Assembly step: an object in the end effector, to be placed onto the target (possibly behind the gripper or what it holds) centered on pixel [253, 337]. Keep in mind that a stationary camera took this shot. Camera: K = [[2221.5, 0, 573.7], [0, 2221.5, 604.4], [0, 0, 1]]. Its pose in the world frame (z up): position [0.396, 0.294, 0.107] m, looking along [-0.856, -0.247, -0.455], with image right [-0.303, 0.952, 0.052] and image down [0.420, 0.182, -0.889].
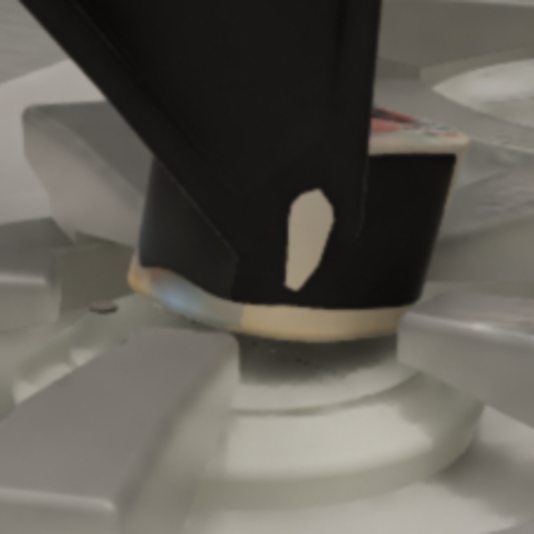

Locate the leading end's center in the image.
[268, 308]
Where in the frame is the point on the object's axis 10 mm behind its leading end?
[278, 224]
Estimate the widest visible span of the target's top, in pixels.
368
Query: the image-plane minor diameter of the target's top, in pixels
128
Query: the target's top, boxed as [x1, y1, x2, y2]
[67, 278, 435, 406]
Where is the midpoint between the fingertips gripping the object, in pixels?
[324, 237]
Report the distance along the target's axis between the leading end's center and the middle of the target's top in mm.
4.0 mm
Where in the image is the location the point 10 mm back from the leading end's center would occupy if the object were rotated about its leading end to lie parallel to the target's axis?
[267, 225]
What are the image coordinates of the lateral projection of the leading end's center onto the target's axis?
[252, 305]
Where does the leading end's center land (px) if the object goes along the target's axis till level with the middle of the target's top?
[268, 341]
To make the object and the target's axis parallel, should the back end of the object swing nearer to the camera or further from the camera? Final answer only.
nearer
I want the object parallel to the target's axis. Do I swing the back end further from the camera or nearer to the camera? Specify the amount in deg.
7 degrees nearer
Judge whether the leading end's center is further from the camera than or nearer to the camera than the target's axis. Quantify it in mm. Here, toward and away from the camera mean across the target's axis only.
1.1 mm nearer
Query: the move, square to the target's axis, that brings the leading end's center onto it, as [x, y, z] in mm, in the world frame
[-0.2, -2.1, 0.0]
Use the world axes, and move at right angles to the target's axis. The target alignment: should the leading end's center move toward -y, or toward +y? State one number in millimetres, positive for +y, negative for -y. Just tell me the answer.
-2.1
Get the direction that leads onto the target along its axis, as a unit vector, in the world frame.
[0.00, 0.00, -1.00]
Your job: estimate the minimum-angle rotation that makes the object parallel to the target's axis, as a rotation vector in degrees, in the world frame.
[4, 9, 0]
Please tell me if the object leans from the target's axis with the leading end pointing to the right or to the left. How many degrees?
7 degrees left
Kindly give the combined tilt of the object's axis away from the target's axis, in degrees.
10
